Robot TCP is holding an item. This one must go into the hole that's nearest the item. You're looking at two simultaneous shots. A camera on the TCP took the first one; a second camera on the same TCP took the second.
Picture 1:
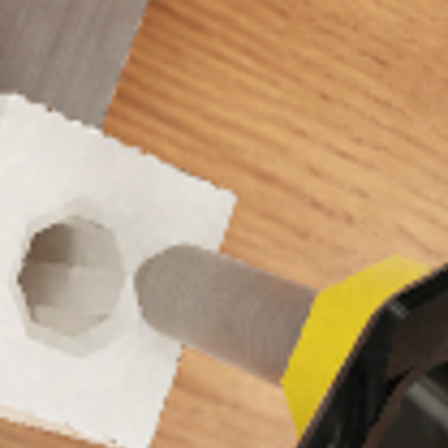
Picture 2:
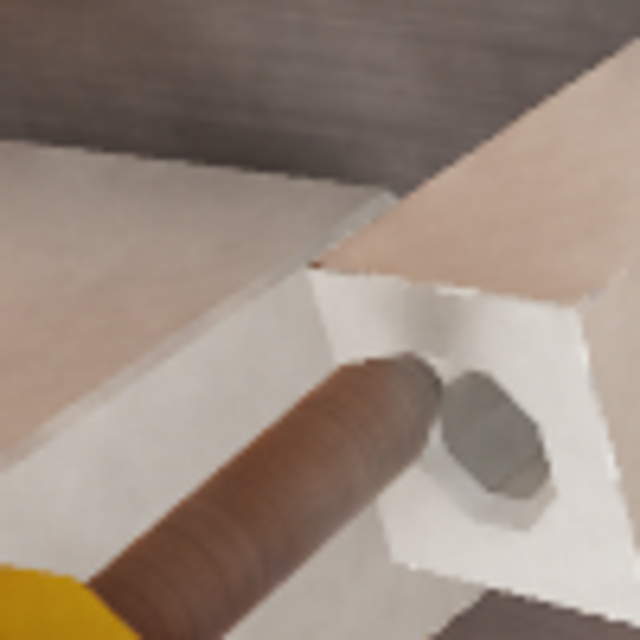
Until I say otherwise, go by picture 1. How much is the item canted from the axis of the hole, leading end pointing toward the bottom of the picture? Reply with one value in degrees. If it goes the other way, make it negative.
-7.2
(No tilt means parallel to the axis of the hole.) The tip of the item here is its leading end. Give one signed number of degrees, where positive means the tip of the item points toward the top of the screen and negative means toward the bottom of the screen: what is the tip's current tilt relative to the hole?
7.2
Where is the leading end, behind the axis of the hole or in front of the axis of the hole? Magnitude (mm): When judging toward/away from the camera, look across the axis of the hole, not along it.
6.0 mm behind
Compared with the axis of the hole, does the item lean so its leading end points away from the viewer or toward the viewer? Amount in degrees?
1.3 degrees away
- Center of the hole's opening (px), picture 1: (81,276)
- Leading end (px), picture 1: (153,279)
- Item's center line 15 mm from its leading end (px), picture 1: (239,314)
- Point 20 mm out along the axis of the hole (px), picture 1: (203,293)
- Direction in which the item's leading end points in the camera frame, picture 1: [-0.57, -0.06, 0.82]
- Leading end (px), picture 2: (418,378)
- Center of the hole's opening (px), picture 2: (476,445)
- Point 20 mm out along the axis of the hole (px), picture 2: (273,601)
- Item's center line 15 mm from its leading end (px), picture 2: (285,495)
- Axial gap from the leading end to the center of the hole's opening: 1.7 mm
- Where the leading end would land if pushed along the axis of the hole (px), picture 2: (435,366)
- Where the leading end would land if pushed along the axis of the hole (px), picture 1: (144,278)
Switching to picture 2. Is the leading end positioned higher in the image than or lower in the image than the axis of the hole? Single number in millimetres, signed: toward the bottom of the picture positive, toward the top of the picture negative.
-5.8
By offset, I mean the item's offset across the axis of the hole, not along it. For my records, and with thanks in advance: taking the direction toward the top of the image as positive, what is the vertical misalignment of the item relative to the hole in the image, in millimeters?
+5.8 mm
